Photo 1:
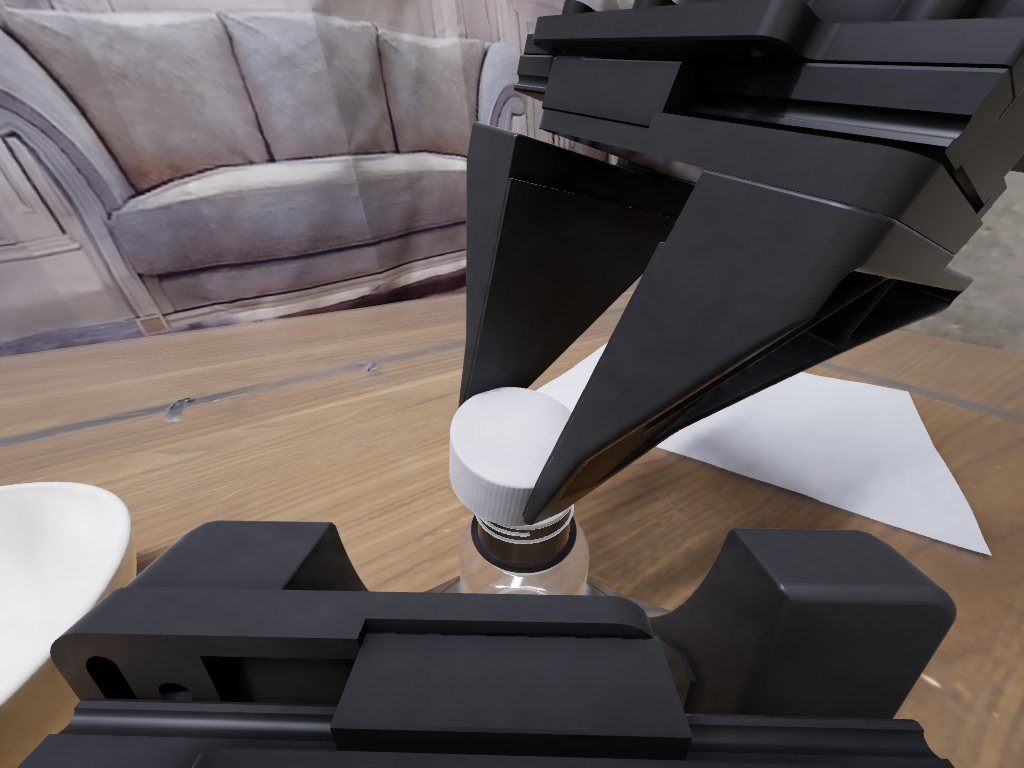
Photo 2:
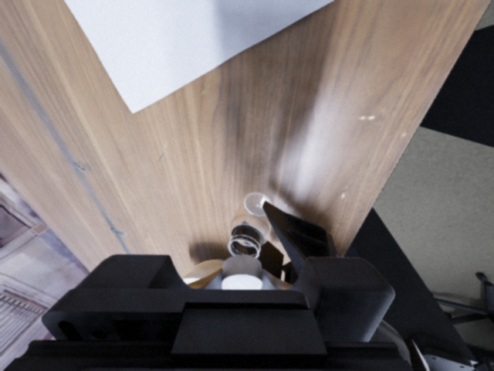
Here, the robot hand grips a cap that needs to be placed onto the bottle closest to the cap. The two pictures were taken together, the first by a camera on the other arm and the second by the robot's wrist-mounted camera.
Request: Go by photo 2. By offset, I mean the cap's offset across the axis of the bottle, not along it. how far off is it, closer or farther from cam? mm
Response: farther, 6.2 mm
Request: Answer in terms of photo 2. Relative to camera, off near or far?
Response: Far
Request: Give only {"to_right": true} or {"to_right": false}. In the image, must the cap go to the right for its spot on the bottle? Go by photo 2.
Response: {"to_right": false}
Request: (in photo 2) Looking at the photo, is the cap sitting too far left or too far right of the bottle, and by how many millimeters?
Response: Too far right, 4.2 mm
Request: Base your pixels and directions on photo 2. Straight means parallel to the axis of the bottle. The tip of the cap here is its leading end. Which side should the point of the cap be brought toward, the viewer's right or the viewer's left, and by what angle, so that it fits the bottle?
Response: The viewer's right, 14.8°
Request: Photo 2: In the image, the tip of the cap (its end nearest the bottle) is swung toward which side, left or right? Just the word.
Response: left
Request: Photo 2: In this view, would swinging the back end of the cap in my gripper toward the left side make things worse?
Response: No
